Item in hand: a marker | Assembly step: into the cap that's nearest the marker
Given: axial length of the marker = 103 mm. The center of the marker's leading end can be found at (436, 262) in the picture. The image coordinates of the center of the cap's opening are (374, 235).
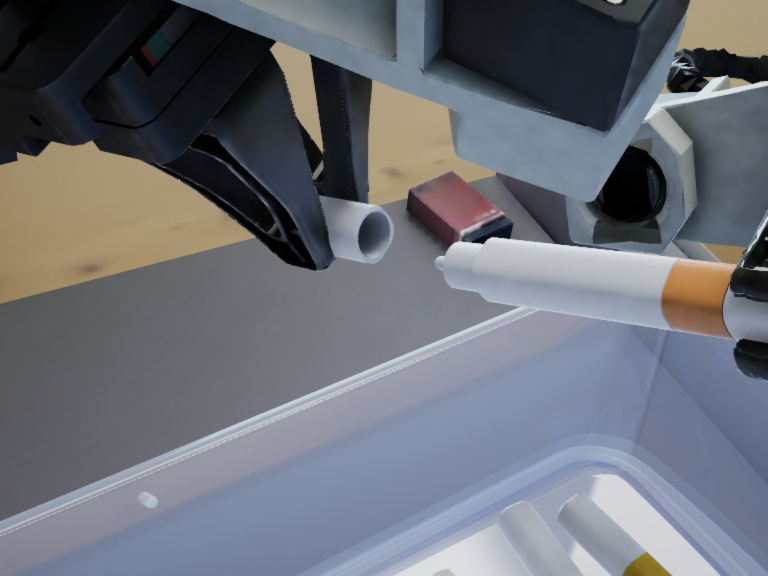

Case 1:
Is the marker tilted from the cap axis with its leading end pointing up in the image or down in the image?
down
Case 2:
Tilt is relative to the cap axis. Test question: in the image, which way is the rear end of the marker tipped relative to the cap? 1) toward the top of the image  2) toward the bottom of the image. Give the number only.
1
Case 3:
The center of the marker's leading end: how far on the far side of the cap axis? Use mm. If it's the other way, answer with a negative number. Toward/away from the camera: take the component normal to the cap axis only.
-0.5
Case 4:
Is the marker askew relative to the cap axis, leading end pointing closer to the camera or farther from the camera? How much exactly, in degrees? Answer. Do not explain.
2 degrees farther
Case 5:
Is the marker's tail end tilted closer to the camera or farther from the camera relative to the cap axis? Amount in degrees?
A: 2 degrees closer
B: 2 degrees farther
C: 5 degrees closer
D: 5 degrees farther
A
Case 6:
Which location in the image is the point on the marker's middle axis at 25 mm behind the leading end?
(527, 274)
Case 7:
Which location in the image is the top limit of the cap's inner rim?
(379, 211)
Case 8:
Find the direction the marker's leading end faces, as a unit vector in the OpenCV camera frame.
[-0.73, -0.12, 0.67]
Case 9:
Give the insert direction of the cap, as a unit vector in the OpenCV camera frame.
[-0.74, -0.18, 0.65]
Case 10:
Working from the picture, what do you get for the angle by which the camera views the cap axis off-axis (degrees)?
49
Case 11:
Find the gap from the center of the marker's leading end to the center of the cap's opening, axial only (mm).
20.0
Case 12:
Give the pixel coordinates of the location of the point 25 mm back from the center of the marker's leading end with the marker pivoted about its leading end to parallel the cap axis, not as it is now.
(528, 281)
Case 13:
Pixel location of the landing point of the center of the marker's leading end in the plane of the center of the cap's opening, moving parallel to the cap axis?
(370, 248)
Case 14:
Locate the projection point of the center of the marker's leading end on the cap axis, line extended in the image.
(440, 248)
